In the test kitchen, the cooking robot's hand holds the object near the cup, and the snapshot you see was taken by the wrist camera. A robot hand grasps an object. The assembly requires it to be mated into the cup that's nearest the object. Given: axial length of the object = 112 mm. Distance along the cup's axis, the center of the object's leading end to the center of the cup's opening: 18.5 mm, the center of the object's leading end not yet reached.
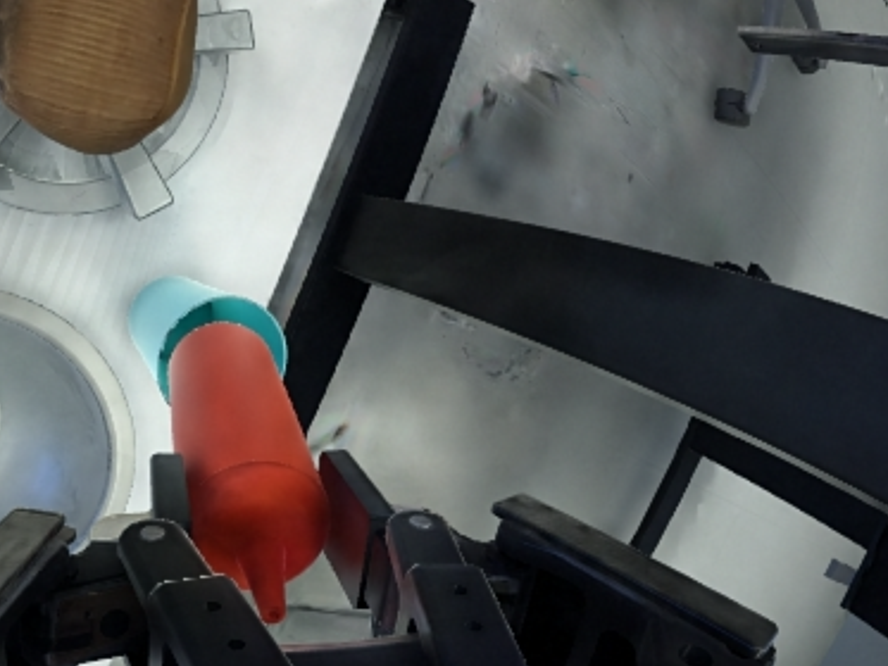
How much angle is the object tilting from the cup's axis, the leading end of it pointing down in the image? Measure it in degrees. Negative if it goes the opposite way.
-7

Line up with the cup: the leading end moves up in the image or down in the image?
Down

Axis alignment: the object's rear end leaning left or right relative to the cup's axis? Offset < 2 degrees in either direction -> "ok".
Left

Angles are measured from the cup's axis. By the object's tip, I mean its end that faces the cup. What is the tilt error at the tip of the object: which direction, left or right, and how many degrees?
Right, 14°

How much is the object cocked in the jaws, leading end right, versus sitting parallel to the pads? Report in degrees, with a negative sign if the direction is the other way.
+1

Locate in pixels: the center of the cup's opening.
[224, 363]

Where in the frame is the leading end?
[220, 369]

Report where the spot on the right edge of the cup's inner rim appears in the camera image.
[284, 359]

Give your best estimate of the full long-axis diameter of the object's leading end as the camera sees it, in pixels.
105 px

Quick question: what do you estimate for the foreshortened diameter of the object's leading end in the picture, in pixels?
94 px

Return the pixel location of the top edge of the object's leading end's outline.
[223, 320]

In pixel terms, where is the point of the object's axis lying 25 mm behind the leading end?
[228, 405]

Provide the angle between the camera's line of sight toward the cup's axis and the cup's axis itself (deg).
27 degrees

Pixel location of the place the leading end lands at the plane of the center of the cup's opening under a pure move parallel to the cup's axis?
[202, 353]
